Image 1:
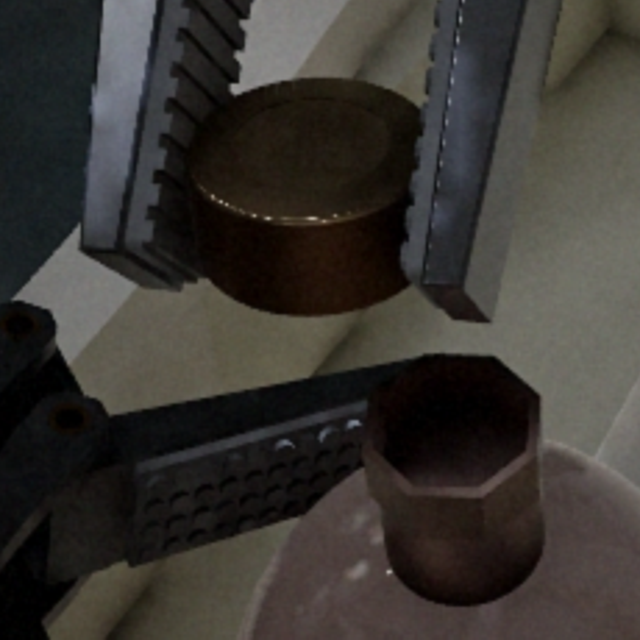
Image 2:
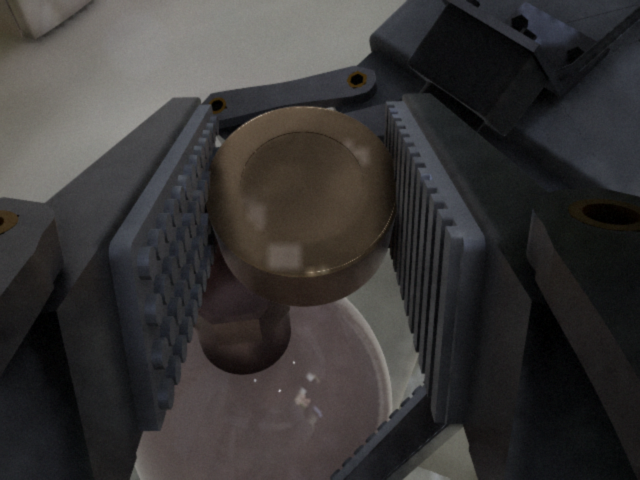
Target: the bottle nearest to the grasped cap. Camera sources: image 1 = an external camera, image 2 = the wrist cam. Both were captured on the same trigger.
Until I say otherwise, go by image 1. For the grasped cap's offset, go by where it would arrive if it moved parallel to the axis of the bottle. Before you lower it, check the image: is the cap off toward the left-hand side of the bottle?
Yes
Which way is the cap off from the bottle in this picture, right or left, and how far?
Left, 13 mm
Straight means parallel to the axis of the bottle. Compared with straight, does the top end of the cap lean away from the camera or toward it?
away
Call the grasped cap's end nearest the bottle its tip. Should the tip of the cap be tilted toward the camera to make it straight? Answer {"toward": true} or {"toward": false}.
{"toward": false}
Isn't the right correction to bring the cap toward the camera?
Yes
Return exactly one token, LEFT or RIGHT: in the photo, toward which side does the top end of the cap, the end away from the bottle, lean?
RIGHT
